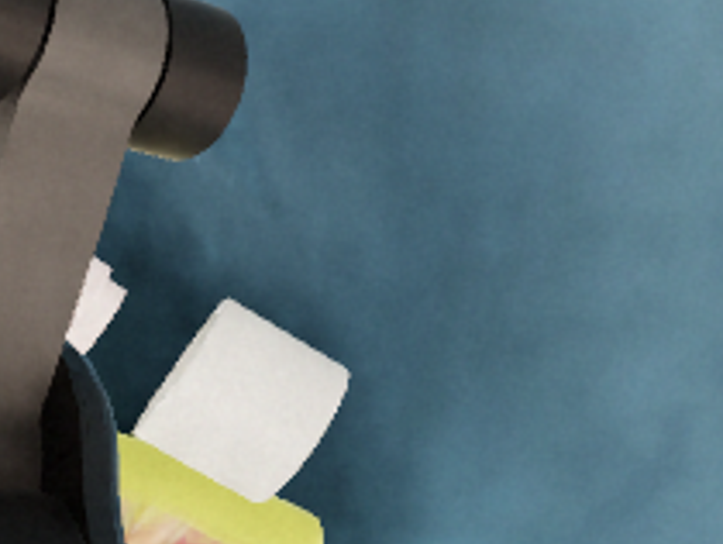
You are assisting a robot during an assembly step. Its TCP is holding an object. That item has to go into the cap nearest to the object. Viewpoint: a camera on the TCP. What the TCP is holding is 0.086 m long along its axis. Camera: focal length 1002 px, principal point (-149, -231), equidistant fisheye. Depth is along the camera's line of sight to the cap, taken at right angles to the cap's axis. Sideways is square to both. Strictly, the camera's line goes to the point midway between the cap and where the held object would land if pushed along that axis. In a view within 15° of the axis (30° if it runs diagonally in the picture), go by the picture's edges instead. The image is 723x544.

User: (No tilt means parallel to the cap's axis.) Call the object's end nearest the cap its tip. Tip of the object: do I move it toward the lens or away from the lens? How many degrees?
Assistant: Toward the lens, 6°

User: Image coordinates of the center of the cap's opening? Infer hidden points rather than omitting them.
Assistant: (180, 365)

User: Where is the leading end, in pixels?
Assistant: (90, 339)

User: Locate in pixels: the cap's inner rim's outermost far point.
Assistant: (176, 364)

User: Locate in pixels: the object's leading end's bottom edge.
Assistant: (54, 387)

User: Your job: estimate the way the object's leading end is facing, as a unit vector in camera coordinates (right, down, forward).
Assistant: [0.77, 0.47, -0.43]

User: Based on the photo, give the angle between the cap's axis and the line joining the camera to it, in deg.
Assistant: 86°

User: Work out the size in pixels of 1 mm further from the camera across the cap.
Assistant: 0.4

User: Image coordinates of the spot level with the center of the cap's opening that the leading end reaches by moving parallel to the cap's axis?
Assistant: (167, 387)

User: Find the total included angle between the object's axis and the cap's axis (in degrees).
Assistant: 6°
